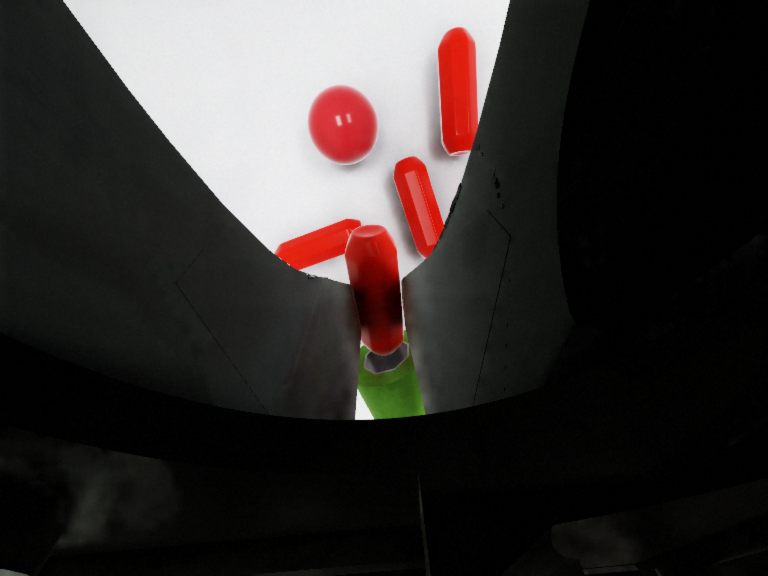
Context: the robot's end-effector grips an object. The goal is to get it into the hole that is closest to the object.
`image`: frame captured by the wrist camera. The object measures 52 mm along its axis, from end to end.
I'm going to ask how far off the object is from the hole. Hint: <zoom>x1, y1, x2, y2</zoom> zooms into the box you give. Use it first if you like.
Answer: <zoom>250, 190, 450, 390</zoom>
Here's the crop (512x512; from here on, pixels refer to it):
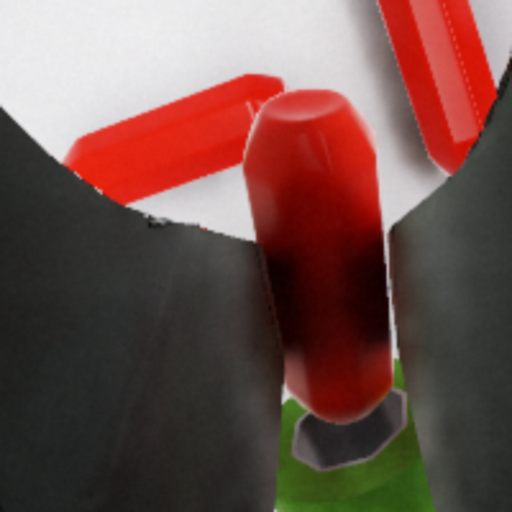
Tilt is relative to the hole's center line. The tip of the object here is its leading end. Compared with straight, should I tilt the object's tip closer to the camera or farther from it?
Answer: Closer to the camera.
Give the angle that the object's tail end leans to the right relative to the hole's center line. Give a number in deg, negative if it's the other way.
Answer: +12.0
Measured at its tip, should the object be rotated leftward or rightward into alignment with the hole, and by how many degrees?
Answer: Rightward, 12.0°
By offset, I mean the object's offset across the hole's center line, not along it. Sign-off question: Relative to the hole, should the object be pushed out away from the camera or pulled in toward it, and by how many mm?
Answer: In toward the camera, 3.5 mm
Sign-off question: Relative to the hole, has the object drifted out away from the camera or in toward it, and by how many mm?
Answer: Out away from the camera, 3.5 mm
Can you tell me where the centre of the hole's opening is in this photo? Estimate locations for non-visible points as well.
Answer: (349, 423)
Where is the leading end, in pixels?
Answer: (343, 399)
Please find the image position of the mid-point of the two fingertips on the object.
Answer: (325, 229)
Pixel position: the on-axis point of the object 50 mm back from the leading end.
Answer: (305, 118)
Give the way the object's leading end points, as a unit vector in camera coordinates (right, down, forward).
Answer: [0.10, 0.82, 0.57]
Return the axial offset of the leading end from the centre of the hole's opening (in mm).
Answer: 2.2 mm
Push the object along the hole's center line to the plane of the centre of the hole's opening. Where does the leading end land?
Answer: (348, 409)
